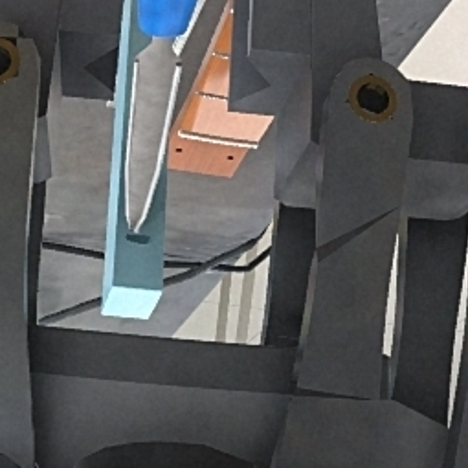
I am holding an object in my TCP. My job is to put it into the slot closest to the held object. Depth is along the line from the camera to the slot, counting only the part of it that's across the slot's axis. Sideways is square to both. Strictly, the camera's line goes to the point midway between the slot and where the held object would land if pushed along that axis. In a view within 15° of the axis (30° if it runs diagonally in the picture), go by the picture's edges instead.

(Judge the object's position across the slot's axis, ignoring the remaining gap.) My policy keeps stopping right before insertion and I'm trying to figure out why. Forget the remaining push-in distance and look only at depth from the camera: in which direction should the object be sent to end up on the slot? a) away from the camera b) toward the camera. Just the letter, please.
b
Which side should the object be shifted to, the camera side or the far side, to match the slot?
The camera side, 2.0 mm.
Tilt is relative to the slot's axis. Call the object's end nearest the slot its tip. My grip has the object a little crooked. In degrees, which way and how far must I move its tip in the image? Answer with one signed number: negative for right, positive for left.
5°
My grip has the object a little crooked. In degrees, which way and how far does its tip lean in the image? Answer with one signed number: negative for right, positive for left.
-5°
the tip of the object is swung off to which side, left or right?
right
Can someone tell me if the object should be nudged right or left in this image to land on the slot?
It should be nudged right.
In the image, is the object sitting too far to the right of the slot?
No
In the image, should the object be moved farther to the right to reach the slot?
Yes
